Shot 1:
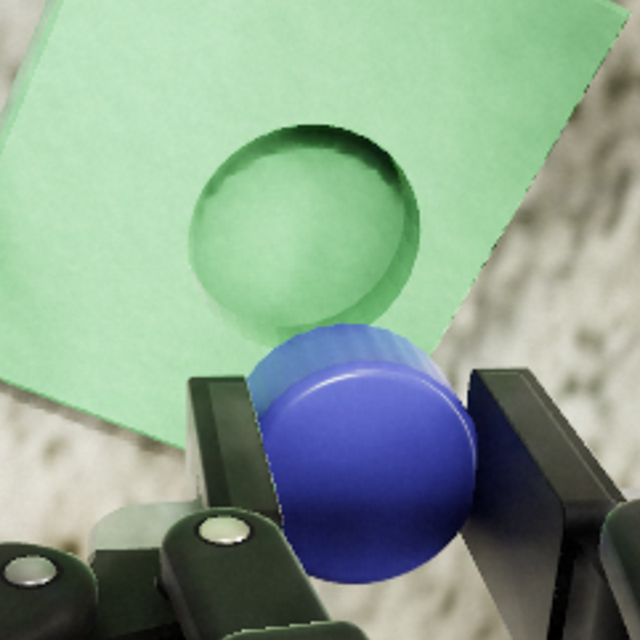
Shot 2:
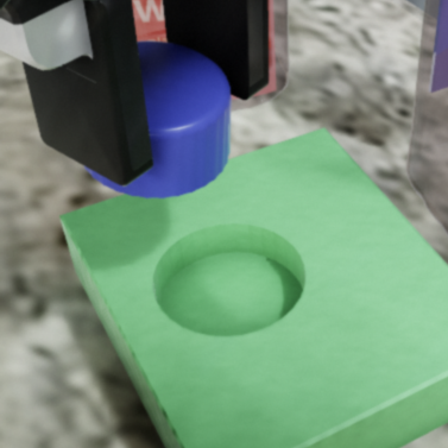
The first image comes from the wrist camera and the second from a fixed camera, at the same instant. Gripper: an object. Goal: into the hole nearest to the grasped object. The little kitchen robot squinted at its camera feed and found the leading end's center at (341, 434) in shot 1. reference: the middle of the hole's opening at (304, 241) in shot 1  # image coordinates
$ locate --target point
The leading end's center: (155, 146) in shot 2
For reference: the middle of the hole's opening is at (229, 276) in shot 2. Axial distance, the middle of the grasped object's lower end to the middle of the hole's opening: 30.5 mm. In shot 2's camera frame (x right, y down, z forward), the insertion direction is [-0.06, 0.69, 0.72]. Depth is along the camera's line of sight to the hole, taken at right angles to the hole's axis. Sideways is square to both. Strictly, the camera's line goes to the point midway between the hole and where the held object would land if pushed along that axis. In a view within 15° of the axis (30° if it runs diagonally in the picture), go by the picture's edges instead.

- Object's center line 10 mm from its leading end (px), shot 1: (354, 461)
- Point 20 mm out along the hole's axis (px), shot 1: (329, 288)
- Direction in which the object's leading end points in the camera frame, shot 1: [-0.02, -0.37, 0.93]
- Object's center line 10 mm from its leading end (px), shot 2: (154, 109)
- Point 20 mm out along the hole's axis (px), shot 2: (223, 213)
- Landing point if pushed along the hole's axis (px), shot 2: (172, 246)
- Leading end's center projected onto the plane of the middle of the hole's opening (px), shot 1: (303, 347)

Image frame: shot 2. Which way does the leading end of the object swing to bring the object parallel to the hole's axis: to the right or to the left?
Right

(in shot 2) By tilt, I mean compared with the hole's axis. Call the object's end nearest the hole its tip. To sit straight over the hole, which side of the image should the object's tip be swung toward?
Right

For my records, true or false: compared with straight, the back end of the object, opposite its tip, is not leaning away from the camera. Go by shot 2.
True

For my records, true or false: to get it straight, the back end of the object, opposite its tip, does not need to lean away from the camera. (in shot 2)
False

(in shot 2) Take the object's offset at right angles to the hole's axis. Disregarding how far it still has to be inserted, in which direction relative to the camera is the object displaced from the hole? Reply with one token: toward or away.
away

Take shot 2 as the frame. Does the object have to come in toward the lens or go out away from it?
in

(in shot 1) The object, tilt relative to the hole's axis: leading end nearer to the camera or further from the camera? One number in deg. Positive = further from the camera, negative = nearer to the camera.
7

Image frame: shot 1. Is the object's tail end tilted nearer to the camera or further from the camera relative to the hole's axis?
Nearer
